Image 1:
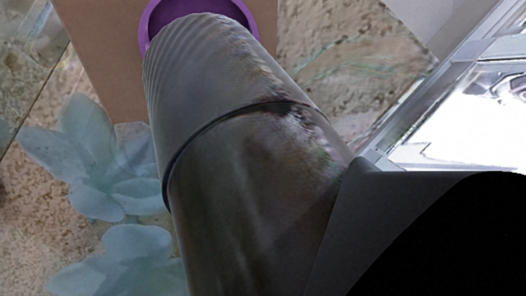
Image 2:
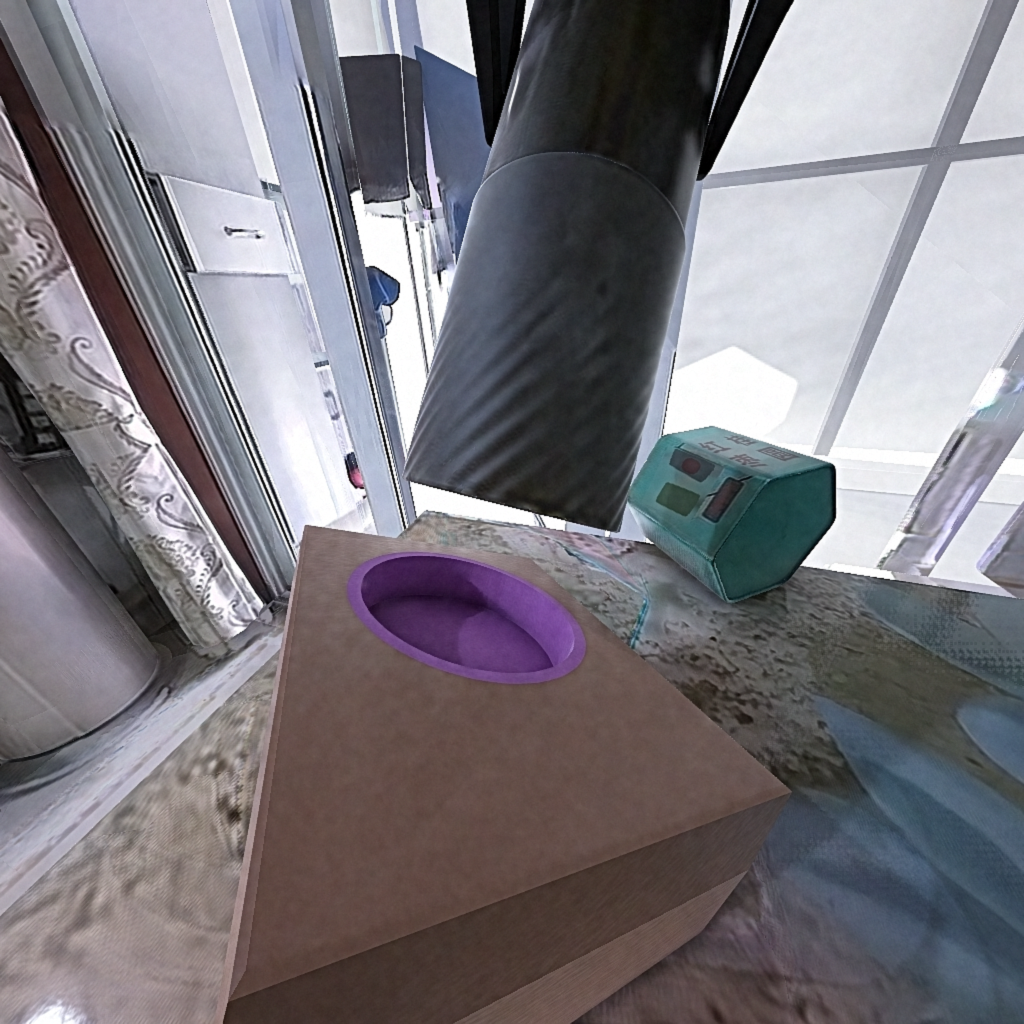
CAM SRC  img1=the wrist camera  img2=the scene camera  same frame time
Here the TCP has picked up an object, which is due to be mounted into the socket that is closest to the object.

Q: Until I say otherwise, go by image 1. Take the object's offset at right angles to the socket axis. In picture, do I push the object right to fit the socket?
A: No
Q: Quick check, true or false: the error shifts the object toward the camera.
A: False
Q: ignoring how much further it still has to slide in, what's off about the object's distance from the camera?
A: it's too far
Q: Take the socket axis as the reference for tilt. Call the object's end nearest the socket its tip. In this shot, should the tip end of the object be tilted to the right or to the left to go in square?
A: It should be tilted to the right.
